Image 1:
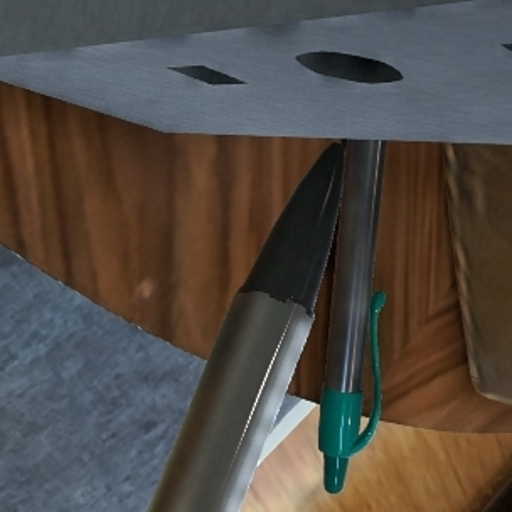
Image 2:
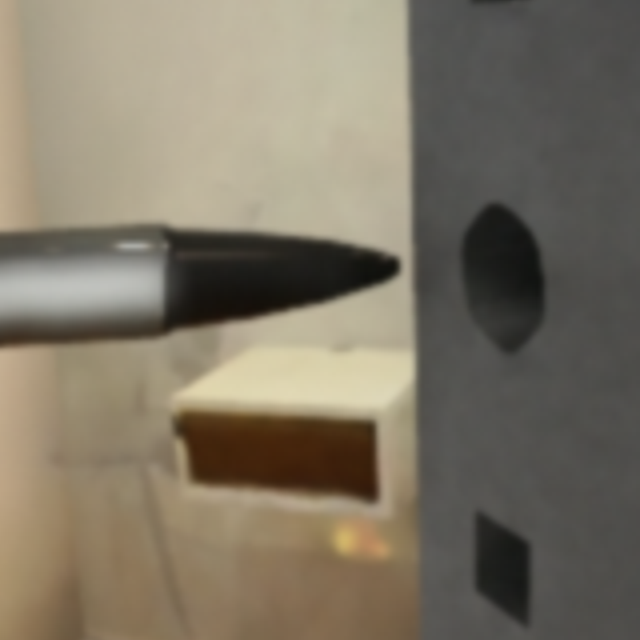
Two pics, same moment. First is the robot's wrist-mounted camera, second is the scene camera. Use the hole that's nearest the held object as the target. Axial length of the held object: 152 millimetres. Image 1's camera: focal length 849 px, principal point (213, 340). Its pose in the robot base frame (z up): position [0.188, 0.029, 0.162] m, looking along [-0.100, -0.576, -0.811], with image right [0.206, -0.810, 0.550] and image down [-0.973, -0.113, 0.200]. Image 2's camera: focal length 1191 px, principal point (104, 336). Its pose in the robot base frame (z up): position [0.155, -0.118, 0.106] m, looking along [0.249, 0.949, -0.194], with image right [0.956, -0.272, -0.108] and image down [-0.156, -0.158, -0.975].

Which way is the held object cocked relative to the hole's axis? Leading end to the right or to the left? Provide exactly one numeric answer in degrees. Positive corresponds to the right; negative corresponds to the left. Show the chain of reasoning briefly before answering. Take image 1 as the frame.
Leading end at (337, 145)
30 mm back along its center line: (237, 403)
If it were straight, that would be at (278, 412)
The difference has a component of 41.5 px to the left
At about 9.24 px/mm, that's 41.5 / 9.24 = 4.5 mm
Its back end leans asin(4.5 / 30) = 9° that way, so its leading end points to the right
Final answer: 9
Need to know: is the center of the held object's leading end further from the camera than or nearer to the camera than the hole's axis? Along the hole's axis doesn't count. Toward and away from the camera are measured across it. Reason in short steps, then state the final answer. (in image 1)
Image 1: leading end at (337, 145), hole at (348, 68)
Image 2: leading end at (397, 266), hole at (501, 279)
Let g be the gap along the axis, d the offset away from image 1's camera, and s the offset to the right in image 1
s ≈ 0.7 mm
In image 1 it looks 8.0 mm out along the axis: 0.97 g + 0.23 d = 8.0
In image 2 it looks -2.3 mm across the axis (down is positive): 0.88 d - 0.48 s = -2.3
Solving: g = 8.8 mm, d = -2.2 mm
Final answer: nearer
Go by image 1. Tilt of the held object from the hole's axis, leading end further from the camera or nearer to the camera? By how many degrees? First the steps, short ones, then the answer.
If it were straight, the held object would be seen about 81° from end-on
It's seen about 69° from end-on
Its back end leans 81 - 69 = 12° nearer to the camera, so its leading end points further from the camera
Final answer: further, 12°
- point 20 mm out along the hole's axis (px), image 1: (309, 246)
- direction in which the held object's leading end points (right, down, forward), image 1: [0.37, -0.92, 0.10]
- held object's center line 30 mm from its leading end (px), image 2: (24, 285)
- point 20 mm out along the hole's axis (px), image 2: (275, 316)
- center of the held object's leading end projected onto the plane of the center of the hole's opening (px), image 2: (492, 251)
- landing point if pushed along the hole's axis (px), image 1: (355, 64)
